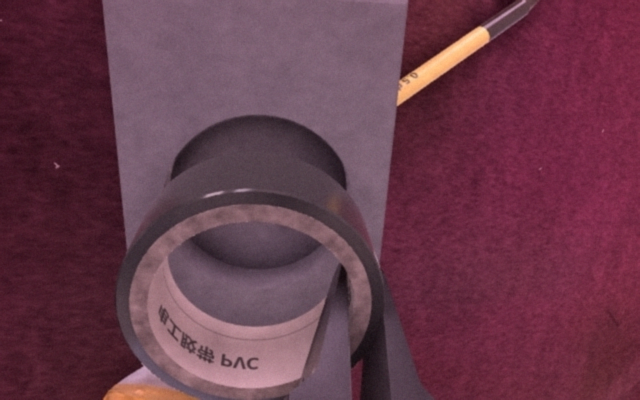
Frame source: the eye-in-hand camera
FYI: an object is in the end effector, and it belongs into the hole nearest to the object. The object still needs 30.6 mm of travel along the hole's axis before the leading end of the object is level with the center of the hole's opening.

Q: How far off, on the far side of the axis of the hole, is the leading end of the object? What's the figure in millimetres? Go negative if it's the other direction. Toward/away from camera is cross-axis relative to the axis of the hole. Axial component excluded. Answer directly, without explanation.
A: 1

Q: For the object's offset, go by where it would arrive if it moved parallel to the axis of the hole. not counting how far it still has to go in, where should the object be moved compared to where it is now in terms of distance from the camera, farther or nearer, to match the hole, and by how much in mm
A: nearer, 1 mm

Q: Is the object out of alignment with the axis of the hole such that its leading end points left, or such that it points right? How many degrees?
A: 1° right

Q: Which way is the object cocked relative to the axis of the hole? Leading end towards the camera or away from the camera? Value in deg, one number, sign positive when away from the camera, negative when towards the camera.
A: -4

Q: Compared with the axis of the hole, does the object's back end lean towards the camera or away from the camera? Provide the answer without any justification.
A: Away

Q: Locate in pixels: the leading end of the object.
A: (256, 257)

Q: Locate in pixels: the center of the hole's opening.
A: (259, 208)

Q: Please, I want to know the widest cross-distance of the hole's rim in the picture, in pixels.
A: 190

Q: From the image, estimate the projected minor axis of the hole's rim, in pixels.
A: 173

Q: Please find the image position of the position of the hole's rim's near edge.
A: (262, 114)

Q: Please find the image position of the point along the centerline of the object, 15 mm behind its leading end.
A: (254, 293)

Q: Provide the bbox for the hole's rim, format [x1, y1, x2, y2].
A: [163, 114, 352, 289]

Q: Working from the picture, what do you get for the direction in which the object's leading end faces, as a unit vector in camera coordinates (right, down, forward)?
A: [-0.08, -0.43, 0.90]

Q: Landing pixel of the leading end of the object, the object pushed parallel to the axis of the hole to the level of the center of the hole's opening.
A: (258, 210)

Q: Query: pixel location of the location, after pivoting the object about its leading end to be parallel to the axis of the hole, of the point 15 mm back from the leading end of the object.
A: (255, 289)
